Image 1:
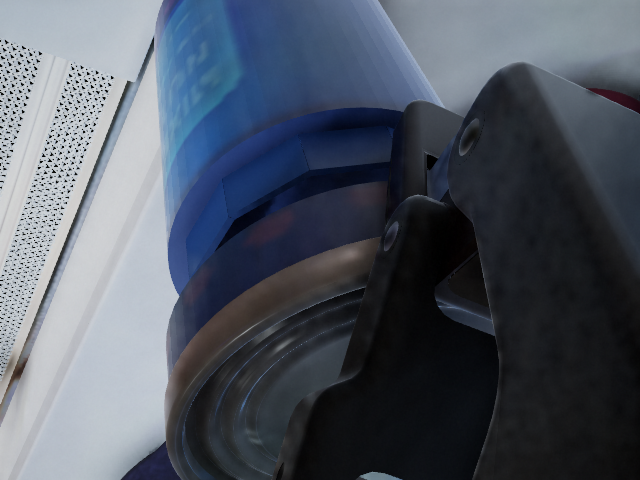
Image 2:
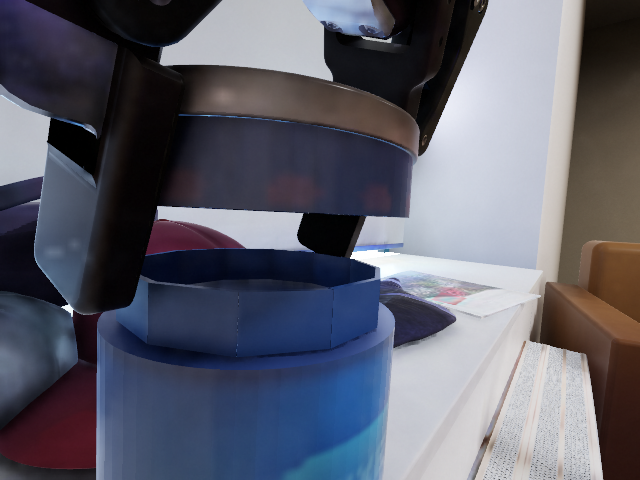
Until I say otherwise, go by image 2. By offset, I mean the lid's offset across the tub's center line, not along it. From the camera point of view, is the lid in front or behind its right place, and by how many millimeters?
In front, 3.1 mm
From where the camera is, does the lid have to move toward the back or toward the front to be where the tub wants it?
back
